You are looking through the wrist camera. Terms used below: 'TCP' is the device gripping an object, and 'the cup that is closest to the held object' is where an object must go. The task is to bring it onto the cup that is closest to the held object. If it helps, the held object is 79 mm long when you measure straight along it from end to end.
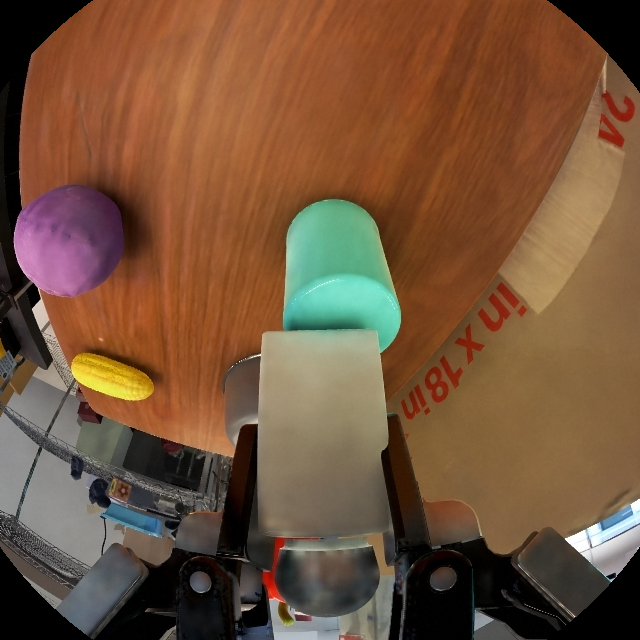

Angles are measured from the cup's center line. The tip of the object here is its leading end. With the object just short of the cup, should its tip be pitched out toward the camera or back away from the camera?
Back away from the camera
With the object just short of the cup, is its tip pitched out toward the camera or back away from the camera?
Out toward the camera
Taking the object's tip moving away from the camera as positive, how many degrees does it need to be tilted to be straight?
3.7°
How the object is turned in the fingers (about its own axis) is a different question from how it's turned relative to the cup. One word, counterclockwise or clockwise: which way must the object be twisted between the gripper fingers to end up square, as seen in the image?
counterclockwise
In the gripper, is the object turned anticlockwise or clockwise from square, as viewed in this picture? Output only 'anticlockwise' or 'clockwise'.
clockwise
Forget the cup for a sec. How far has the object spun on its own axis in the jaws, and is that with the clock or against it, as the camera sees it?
5.9 degrees with the clock
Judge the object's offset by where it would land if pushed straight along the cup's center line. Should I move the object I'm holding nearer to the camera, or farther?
I should move it nearer.
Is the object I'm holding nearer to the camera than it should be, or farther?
It's farther than it should be.
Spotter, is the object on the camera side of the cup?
No
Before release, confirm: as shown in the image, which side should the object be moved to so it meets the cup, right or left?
Right
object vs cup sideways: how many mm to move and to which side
8 mm, right
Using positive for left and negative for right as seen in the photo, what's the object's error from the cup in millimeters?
+8 mm
